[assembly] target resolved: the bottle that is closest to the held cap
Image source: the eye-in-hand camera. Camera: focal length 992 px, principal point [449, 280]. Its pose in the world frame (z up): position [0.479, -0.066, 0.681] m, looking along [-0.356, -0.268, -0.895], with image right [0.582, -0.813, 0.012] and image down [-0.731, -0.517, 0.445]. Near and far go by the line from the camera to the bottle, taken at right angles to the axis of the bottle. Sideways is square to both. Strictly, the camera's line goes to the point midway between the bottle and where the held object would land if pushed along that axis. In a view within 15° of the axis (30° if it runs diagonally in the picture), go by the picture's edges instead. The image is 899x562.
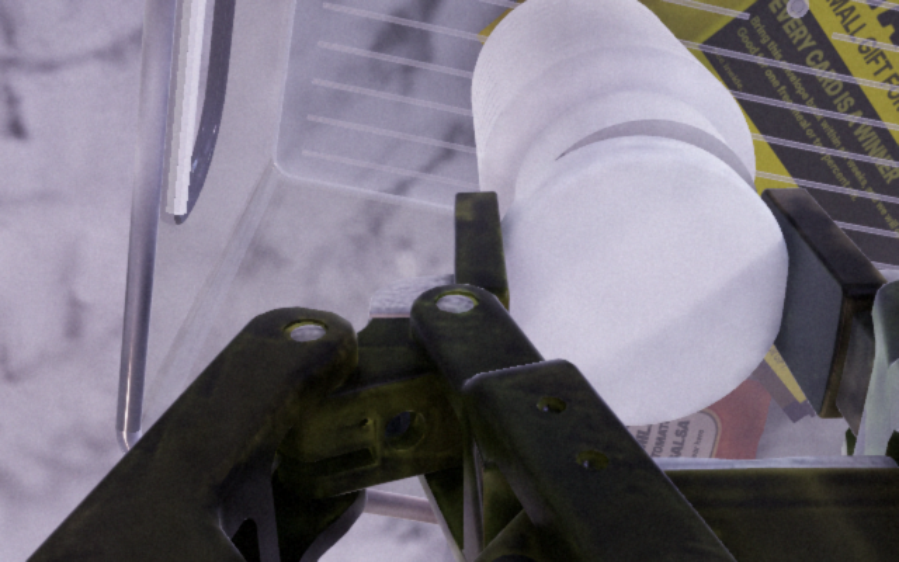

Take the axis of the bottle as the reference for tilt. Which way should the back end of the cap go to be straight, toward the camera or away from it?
Away from the camera, by 3°.
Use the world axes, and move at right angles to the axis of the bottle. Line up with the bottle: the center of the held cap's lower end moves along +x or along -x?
+x
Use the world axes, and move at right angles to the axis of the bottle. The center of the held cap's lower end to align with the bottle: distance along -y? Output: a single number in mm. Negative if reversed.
0.0
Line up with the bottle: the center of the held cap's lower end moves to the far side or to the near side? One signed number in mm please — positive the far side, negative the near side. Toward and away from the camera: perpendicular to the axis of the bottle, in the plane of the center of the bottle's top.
-2.3
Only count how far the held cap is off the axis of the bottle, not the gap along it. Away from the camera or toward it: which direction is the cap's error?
Away from the camera.
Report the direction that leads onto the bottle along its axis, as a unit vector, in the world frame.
[0.00, 0.00, -1.00]
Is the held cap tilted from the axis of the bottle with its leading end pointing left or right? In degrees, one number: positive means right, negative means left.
-1
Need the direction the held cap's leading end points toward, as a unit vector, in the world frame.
[-0.05, -0.03, -1.00]
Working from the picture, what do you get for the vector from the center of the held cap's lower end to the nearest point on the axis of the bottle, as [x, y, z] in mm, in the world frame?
[4.8, 0.0, 0.0]
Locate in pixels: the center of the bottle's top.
[640, 234]
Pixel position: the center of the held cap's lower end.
[629, 271]
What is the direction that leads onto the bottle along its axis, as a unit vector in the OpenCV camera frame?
[-0.01, -0.45, 0.90]
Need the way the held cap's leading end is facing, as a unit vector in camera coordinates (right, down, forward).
[-0.01, -0.39, 0.92]
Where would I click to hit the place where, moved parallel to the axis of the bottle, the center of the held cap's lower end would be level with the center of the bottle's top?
[622, 255]
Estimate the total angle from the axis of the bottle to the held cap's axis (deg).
3
